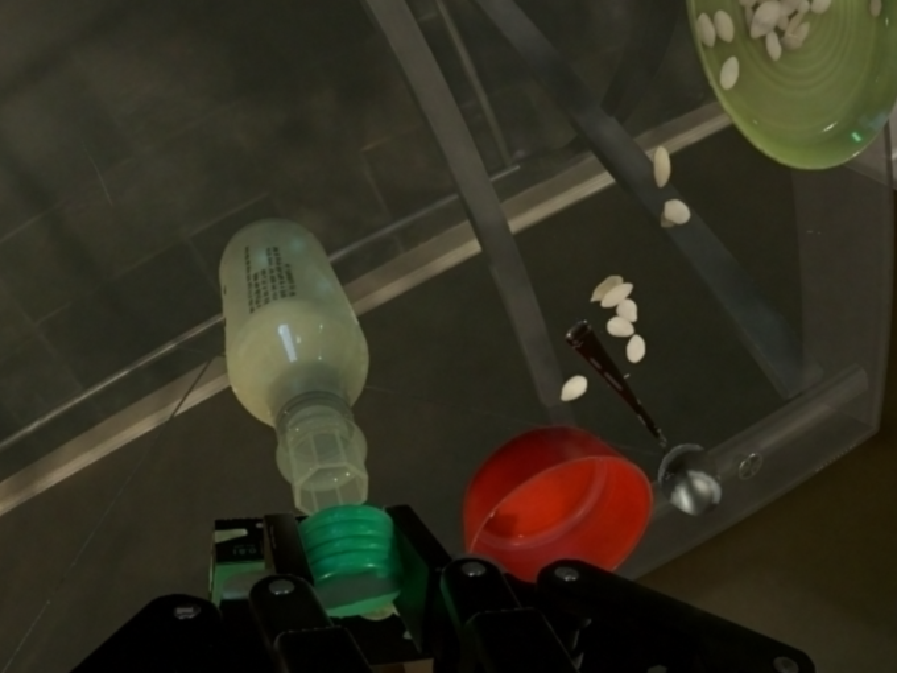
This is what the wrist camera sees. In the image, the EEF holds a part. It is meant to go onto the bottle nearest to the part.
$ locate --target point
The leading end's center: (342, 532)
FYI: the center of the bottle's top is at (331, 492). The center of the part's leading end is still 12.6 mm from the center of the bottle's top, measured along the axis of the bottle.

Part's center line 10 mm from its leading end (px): (348, 567)
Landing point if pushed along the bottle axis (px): (334, 499)
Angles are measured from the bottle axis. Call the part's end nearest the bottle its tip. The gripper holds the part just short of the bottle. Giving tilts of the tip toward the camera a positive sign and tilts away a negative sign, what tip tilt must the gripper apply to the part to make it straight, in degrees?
-14.1°
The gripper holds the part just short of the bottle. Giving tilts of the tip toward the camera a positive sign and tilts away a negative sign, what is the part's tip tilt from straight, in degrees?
+14.1°
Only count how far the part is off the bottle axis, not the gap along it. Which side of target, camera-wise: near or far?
Far.
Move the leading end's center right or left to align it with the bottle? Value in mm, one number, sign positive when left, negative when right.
0
